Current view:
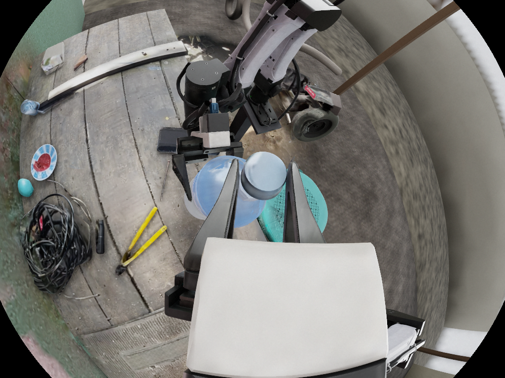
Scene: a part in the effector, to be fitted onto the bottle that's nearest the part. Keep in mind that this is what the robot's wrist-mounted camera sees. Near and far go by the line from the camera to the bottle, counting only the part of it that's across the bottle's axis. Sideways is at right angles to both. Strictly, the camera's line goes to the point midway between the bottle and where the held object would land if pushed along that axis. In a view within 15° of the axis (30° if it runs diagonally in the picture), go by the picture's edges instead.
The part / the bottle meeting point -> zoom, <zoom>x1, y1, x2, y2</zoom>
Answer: <zoom>210, 130, 310, 230</zoom>
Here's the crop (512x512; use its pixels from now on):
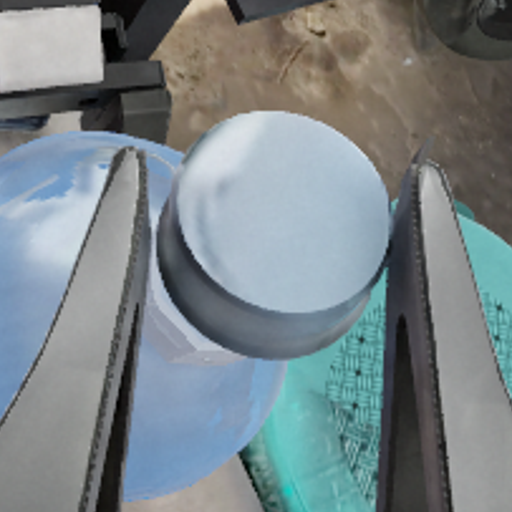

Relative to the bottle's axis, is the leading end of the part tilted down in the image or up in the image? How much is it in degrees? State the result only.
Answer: Down, 10°

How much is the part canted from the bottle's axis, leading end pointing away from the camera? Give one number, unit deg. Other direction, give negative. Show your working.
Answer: Leading end at (266, 253)
20 mm back along its center line: (294, 207)
If it were straight, that would be at (325, 219)
The difference has a component of 18.9 px toward the camera
At about 6.43 px/mm, that's 18.9 / 6.43 = 2.9 mm
Its back end leans asin(2.9 / 20) = 8° that way, so its leading end points away from the camera
Answer: 8
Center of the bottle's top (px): (231, 272)
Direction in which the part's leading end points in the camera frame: [-0.14, 0.26, 0.96]
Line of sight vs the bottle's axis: 25°
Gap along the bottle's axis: 13.5 mm
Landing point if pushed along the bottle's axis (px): (233, 272)
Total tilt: 13°
